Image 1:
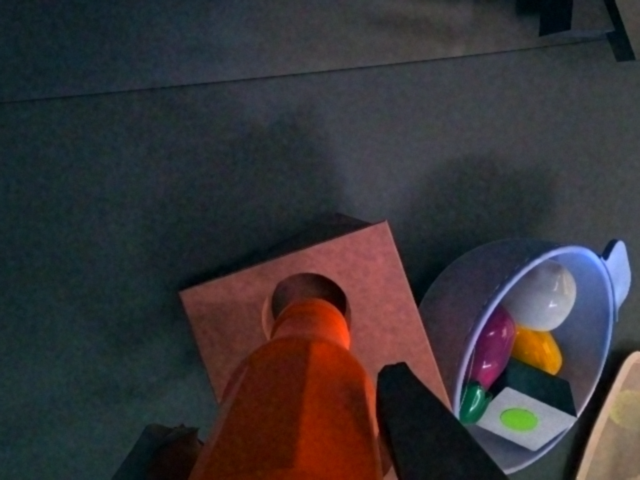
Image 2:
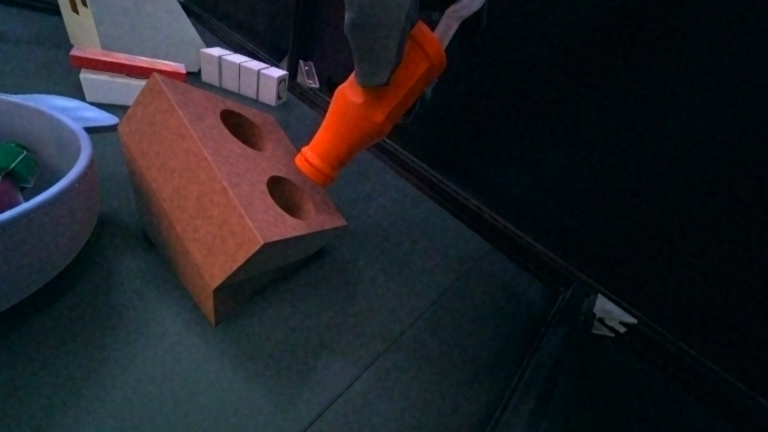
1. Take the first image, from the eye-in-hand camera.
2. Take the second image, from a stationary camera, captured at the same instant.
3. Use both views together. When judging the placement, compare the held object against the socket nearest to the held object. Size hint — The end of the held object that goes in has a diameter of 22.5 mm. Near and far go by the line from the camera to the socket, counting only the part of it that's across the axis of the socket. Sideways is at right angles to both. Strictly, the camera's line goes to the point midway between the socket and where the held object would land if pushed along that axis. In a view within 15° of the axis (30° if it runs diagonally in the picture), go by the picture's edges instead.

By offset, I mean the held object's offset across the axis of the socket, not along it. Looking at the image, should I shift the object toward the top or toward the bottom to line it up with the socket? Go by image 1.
Shift it toward the top of the image.

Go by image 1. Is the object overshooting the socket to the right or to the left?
right

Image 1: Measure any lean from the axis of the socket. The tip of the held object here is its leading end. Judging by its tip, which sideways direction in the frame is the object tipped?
Right

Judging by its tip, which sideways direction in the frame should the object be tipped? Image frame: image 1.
Left

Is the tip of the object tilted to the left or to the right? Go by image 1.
The tip is tilted to the right.

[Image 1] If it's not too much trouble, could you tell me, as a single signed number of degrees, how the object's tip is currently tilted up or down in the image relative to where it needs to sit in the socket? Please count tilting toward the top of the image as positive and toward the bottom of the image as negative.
+10°
